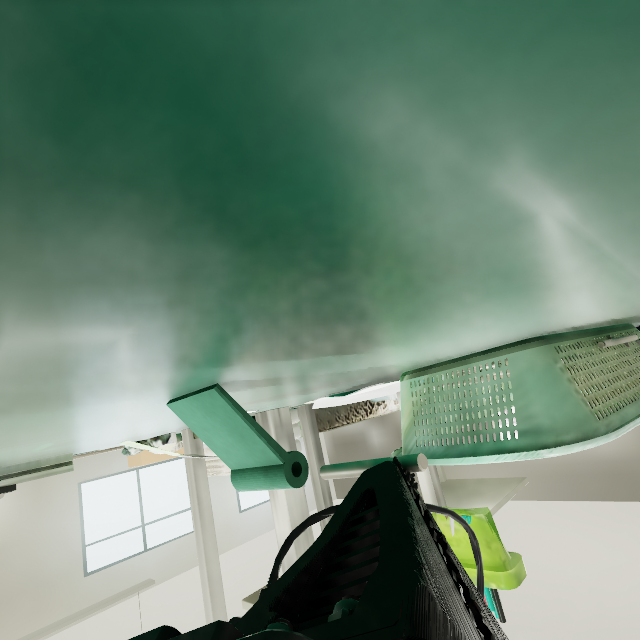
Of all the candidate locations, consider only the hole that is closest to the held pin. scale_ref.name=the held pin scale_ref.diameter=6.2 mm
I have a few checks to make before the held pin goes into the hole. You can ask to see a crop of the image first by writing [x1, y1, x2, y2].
[270, 410, 390, 530]
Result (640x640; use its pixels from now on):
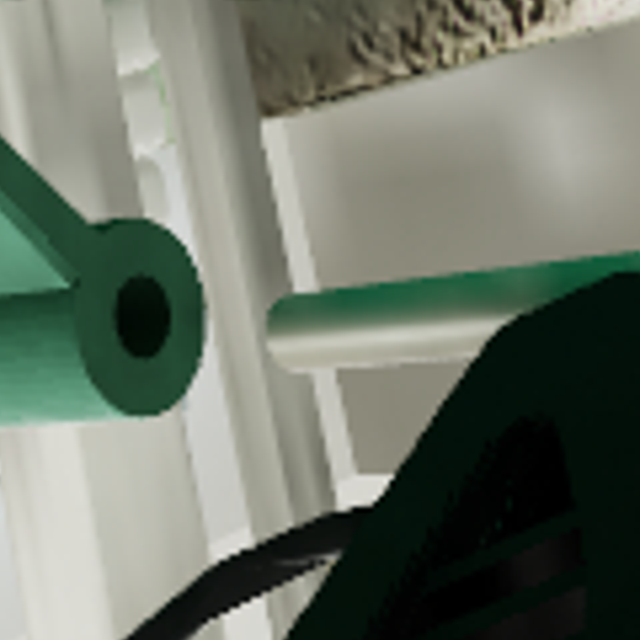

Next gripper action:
Tilt the held pin's rear end 8° away from the camera, pivoting on its leading end. Move the held pin 2 mm up in the image and 8 mm towards the camera. Then guide it straight in.
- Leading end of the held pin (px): (287, 333)
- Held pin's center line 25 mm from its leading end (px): (498, 311)
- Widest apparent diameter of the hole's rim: 85 px
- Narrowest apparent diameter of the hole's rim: 56 px
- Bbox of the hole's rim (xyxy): [114, 274, 170, 359]
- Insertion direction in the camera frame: [-0.74, 0.30, 0.59]
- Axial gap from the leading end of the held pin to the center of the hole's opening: 9 mm
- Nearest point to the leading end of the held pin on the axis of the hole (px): (222, 308)
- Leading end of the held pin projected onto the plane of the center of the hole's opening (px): (208, 340)
